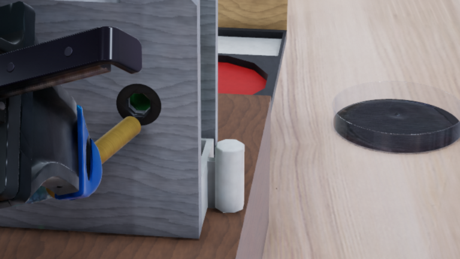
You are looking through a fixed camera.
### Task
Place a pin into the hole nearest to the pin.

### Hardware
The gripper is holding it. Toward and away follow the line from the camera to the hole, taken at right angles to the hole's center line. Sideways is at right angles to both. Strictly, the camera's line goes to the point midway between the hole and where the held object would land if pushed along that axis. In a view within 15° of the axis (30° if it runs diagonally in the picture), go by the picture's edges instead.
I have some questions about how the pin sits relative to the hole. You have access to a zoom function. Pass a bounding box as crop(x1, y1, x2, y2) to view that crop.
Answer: crop(70, 90, 170, 190)
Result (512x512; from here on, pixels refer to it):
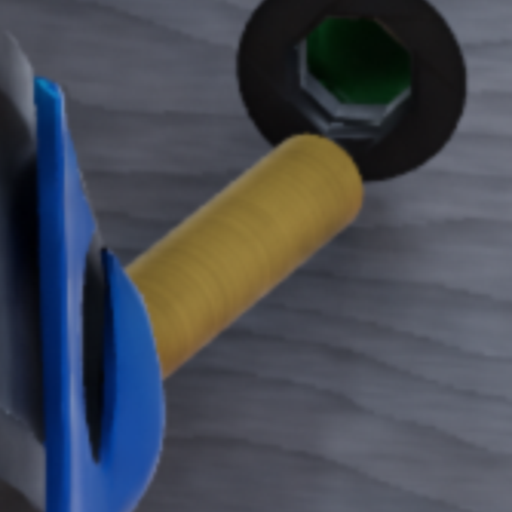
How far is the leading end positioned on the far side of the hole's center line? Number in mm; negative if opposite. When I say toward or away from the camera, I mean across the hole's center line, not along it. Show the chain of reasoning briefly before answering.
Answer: Leading end at [319, 180], hole at [352, 75]
Gap along the axis ≈ 9.3 mm
Pushed straight in, it lands at [344, 129]
Its miss has a component of 52.3 px farther from the camera
Scale that way ≈ 11.53 px/mm
Offset = 52.3 / 11.53 = 4.5 mm
So: 4.5
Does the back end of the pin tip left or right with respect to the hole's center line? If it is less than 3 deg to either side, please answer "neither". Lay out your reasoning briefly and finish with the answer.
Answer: Leading end at [319, 180]
20 mm back along its center line: [195, 282]
If it were straight, that would be at [261, 295]
The difference has a component of 65.1 px left
At about 13.74 px/mm, that's 65.1 / 13.74 = 4.7 mm
Its back end leans asin(4.7 / 20) = 14° that way, so its leading end points right
So: left
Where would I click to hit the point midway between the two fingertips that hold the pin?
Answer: [103, 442]
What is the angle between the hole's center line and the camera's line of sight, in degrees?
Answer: 27 deg
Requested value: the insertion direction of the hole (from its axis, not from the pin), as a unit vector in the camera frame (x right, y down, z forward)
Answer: [0.14, -0.42, 0.90]
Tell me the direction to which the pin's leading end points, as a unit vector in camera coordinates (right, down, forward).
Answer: [0.38, -0.37, 0.84]
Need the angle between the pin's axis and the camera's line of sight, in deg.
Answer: 36 deg
